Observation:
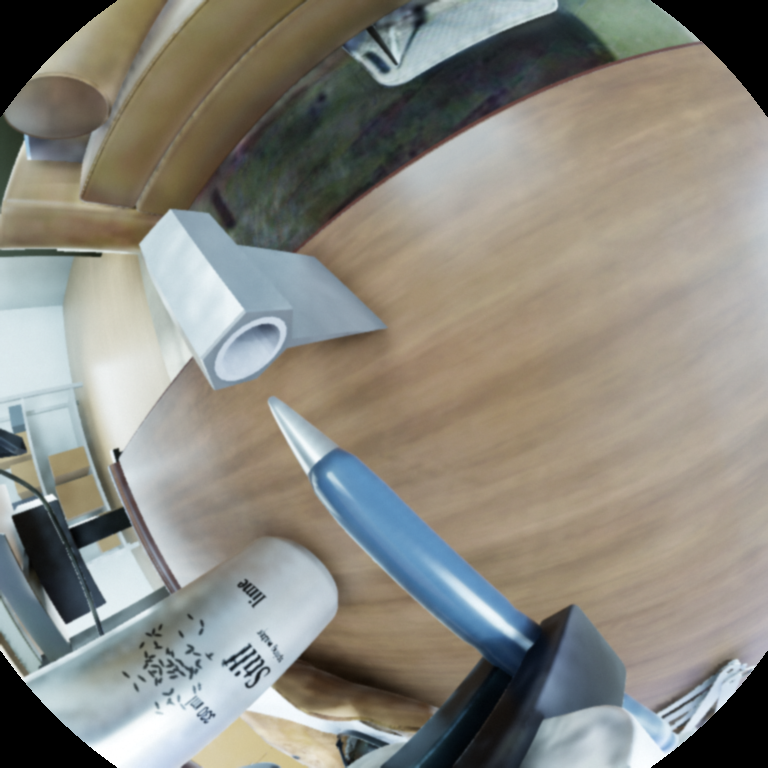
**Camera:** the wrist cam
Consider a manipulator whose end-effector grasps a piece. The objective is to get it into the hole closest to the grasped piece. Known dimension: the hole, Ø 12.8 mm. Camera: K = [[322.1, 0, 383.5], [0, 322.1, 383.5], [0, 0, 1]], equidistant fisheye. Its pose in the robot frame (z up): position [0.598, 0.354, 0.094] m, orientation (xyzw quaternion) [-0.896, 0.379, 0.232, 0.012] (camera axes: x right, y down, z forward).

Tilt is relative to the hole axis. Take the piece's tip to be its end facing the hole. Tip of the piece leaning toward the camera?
No
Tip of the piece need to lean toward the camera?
Yes
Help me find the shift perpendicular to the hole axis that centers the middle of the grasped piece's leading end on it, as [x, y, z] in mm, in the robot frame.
[2.4, 0.0, -1.2]
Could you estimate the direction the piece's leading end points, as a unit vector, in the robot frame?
[-0.06, 1.00, -0.04]
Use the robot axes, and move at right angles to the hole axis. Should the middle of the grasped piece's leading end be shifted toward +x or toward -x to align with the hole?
+x
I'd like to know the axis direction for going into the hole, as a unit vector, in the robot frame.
[0.00, 1.00, 0.00]
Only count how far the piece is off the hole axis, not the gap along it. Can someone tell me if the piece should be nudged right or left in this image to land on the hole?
It should be nudged right.
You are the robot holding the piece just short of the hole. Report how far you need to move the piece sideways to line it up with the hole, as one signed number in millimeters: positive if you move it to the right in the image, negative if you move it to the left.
+2.6 mm
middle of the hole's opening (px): (251, 350)
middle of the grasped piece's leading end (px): (269, 397)
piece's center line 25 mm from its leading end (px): (366, 508)
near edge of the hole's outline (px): (240, 334)
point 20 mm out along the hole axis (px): (317, 433)
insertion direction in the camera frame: [-0.67, -0.71, 0.20]
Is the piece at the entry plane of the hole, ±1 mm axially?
no
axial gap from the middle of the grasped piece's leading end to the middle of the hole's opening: 9.4 mm
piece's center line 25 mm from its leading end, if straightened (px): (364, 510)
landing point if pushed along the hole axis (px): (242, 360)
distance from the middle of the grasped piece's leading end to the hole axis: 2.7 mm
